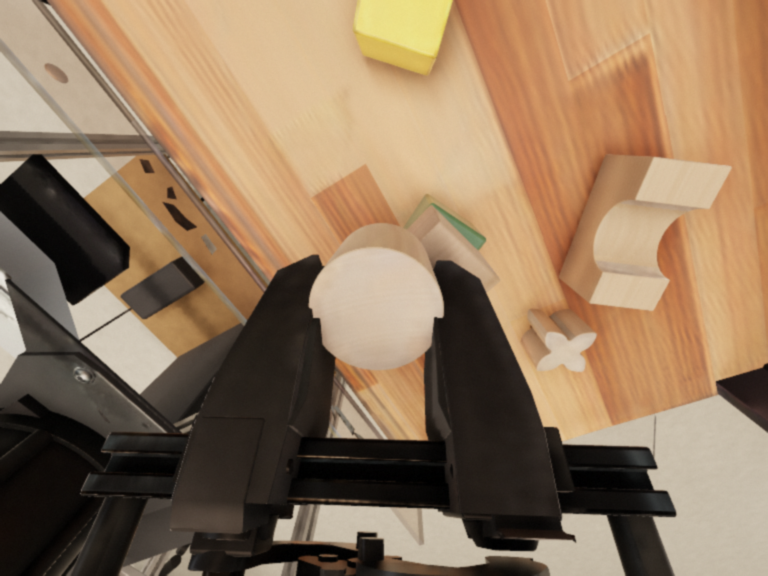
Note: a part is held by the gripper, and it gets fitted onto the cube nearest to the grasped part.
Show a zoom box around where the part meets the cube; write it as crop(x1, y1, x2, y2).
crop(200, 60, 610, 470)
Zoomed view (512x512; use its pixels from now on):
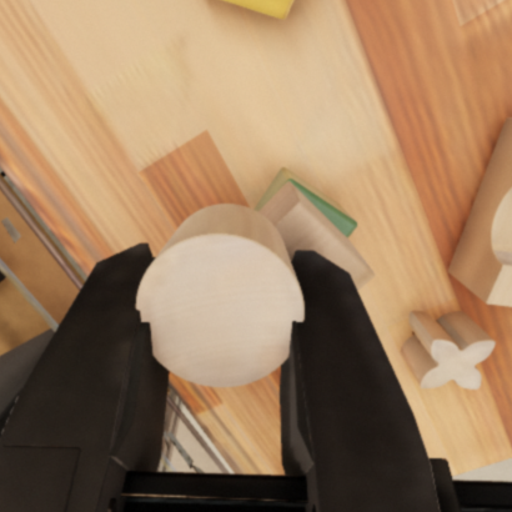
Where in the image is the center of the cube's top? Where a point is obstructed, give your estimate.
[299, 276]
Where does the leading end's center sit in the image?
[227, 262]
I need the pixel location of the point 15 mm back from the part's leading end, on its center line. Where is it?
[224, 285]
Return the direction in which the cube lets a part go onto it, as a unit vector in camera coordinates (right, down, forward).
[0.04, -0.42, 0.91]
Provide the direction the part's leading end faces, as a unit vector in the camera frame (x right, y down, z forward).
[0.04, -0.35, 0.94]
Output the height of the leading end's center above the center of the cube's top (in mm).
11.8
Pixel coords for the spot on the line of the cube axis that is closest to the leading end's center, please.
[305, 296]
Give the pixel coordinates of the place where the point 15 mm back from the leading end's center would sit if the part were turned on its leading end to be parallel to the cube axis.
[223, 290]
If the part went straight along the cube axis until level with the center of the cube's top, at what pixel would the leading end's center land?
[229, 246]
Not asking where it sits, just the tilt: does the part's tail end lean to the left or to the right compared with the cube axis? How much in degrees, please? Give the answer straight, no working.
1° right
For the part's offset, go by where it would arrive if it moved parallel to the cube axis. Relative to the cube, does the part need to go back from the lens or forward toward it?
Back from the lens, 11.0 mm.
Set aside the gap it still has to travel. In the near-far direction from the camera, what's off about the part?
It's too near the camera.
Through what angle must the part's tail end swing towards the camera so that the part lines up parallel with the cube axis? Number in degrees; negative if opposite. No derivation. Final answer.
-4
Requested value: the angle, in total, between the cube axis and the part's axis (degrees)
4
